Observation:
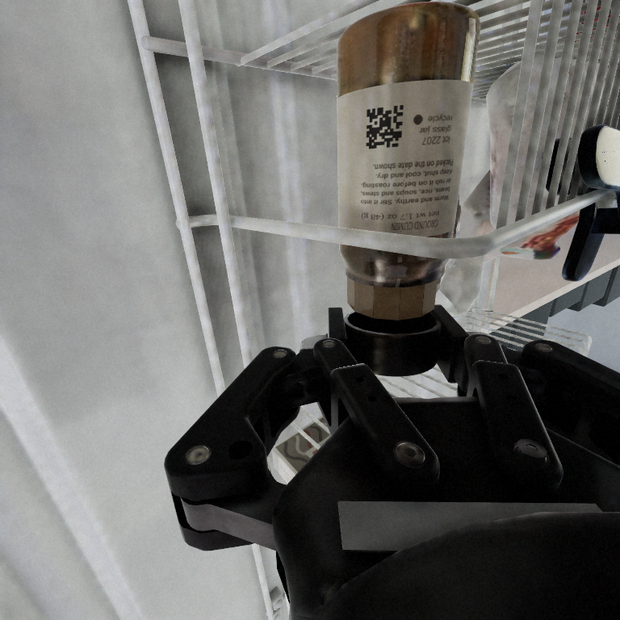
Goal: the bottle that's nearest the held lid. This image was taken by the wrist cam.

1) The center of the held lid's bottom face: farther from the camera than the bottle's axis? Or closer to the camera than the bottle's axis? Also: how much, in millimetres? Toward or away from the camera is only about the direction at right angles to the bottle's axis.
0.0 mm

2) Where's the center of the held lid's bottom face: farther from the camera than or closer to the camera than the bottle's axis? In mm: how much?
0.0 mm

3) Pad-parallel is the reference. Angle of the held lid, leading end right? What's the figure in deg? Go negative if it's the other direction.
+1

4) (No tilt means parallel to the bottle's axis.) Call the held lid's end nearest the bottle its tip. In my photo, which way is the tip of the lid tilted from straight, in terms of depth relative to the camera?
Away from the camera

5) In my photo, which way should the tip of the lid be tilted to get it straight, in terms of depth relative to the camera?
Toward the camera
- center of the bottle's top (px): [390, 301]
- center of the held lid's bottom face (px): [390, 319]
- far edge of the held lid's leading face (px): [391, 306]
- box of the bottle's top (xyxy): [348, 286, 434, 320]
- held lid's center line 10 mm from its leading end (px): [389, 339]
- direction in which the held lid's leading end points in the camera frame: [-0.03, -0.96, -0.27]
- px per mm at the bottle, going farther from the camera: 0.9
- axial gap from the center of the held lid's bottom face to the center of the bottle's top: 8.8 mm
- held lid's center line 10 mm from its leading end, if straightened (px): [389, 337]
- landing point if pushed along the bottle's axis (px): [391, 301]
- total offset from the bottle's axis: 0.5 mm
